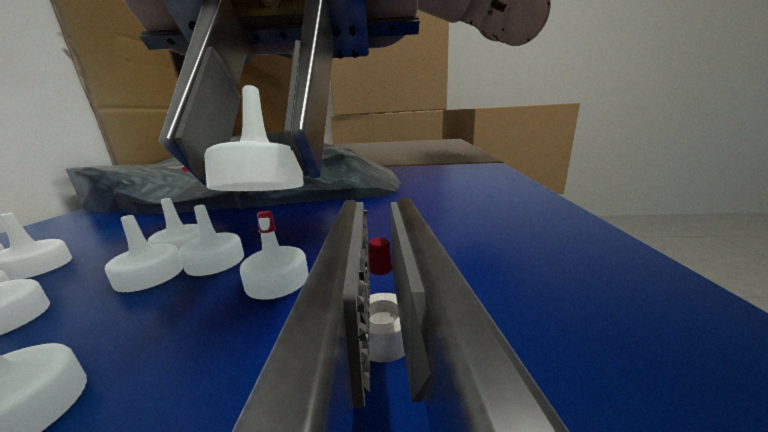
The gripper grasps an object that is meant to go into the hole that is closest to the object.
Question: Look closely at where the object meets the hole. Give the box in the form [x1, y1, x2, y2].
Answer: [290, 210, 470, 390]
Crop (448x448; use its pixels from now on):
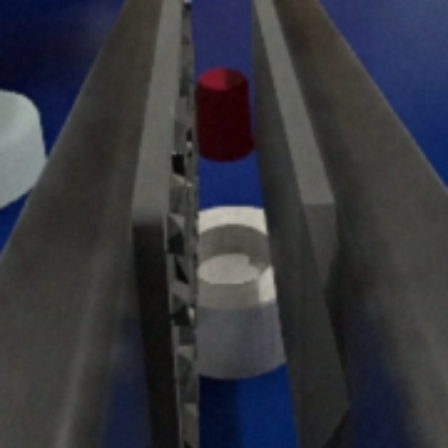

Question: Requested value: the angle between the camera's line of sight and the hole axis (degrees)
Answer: 51

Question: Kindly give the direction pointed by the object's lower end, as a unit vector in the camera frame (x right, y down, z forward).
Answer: [0.03, 0.93, 0.37]

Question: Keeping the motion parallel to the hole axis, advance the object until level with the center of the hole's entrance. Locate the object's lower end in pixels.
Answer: [233, 281]

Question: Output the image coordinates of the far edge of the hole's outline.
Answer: [228, 224]

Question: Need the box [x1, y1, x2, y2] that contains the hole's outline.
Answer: [184, 224, 274, 284]

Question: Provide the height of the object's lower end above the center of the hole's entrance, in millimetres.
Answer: 22.8

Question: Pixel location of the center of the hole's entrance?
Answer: [229, 252]

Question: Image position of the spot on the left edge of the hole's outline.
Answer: [184, 255]

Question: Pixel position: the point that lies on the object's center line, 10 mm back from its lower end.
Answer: [221, 78]

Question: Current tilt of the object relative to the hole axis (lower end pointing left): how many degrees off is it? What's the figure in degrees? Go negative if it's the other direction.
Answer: 1

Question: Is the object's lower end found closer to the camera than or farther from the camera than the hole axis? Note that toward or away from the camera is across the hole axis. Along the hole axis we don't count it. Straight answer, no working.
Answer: closer

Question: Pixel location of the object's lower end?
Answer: [224, 145]

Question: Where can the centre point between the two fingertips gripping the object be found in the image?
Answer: [221, 65]
